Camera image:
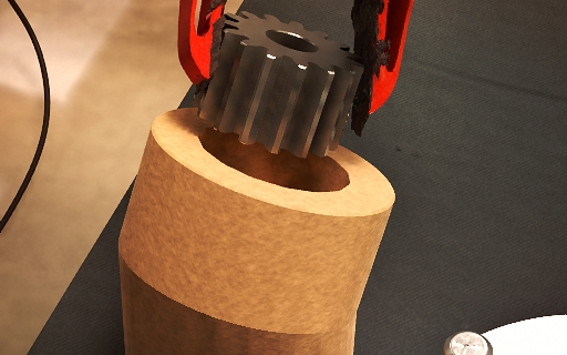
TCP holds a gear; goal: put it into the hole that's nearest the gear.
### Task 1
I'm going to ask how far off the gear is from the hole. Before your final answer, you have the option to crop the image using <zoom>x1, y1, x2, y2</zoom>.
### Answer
<zoom>110, 0, 450, 340</zoom>
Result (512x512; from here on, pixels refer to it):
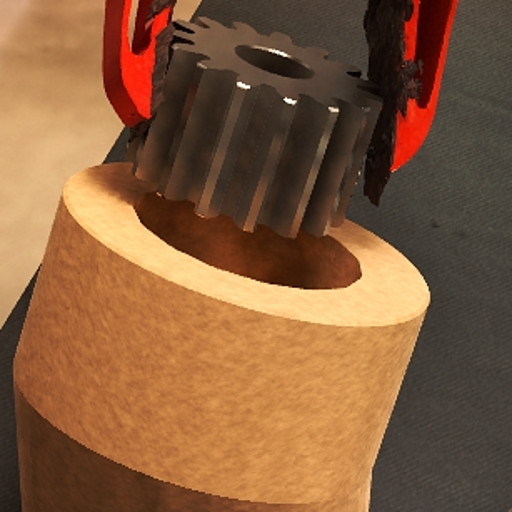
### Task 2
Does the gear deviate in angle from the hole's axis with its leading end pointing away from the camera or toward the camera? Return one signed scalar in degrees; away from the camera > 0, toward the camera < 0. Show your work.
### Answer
Leading end at (233, 188)
20 mm back along its center line: (265, 90)
If it were straight, that would be at (264, 89)
The difference has a component of 0.6 px toward the camera
At about 1.41 px/mm, that's 0.6 / 1.41 = 0.4 mm
Its tail end leans asin(0.4 / 20) = 1° that way, so its leading end points away from the camera
=> 1
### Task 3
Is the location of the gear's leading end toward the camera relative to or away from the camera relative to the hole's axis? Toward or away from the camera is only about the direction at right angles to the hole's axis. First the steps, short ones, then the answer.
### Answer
Leading end at (233, 188), hole at (248, 237)
Gap along the axis ≈ 6.1 mm
Pushed straight in, it lands at (224, 218)
Its miss has a component of 11.1 px away from the camera
Scale that way ≈ 1.67 px/mm
Offset = 11.1 / 1.67 = 6.6 mm
=> away
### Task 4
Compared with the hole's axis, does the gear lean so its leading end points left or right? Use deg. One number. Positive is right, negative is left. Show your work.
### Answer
Leading end at (233, 188)
20 mm back along its center line: (265, 90)
If it were straight, that would be at (264, 89)
The difference has a component of 1.5 px right
At about 5.45 px/mm, that's 1.5 / 5.45 = 0.3 mm
Its tail end leans asin(0.3 / 20) = 1° that way, so its leading end points left
=> -1
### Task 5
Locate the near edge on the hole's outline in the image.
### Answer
(237, 275)
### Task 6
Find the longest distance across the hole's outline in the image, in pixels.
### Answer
238 px
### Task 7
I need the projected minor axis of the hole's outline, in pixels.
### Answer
74 px
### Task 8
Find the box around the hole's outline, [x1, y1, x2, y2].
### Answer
[134, 189, 361, 290]
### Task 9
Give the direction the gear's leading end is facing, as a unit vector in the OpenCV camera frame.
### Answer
[-0.30, 0.89, 0.34]
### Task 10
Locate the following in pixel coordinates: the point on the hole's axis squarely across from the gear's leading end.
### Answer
(258, 207)
